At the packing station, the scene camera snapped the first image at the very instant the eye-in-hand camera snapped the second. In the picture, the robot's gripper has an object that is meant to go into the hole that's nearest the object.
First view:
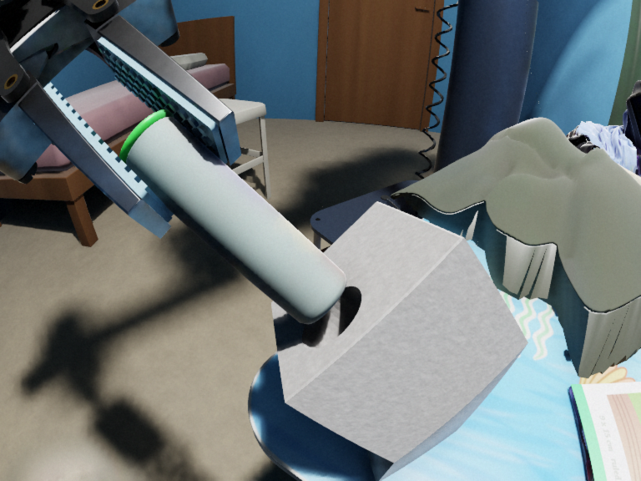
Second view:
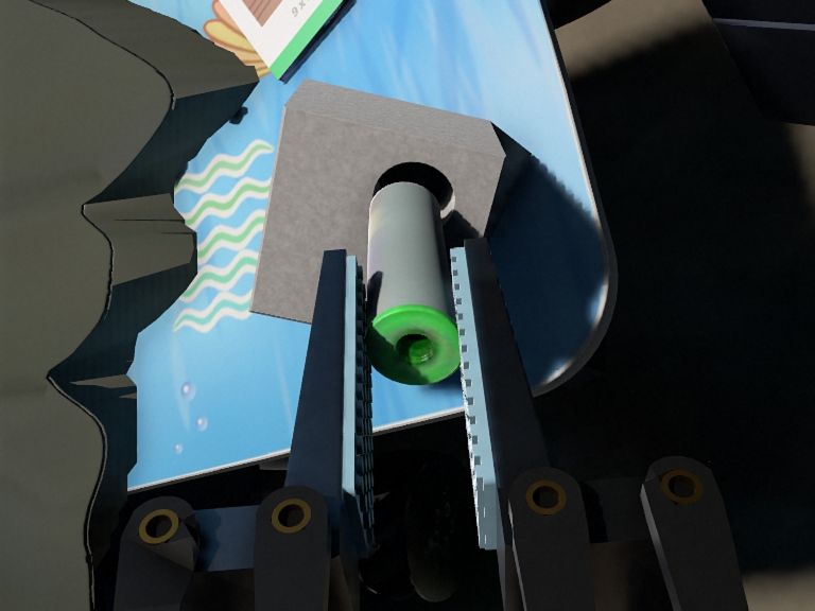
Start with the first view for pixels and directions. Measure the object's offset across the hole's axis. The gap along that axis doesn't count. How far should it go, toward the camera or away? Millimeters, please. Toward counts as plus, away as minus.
+2 mm
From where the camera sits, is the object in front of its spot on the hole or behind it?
behind
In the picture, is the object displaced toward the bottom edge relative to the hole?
No
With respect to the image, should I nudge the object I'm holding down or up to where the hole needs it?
down
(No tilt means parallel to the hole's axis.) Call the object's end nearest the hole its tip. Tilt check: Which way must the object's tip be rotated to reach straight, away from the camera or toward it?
The tip must be rotated 8° away from the camera.
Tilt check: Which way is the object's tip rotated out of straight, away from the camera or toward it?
The tip is rotated 8° toward the camera.
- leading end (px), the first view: (325, 300)
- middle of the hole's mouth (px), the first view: (330, 316)
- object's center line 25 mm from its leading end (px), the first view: (259, 242)
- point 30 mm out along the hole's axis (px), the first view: (253, 246)
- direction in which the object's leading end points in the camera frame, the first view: [0.72, 0.67, 0.18]
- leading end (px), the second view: (404, 209)
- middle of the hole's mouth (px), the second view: (413, 199)
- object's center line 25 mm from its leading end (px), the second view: (406, 252)
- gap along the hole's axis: 0.4 cm
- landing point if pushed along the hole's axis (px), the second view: (404, 206)
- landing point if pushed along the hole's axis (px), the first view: (333, 308)
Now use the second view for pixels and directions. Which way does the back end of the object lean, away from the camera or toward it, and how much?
Away from the camera, 8 degrees.
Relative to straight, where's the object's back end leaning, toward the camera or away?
It's leaning away from the camera.
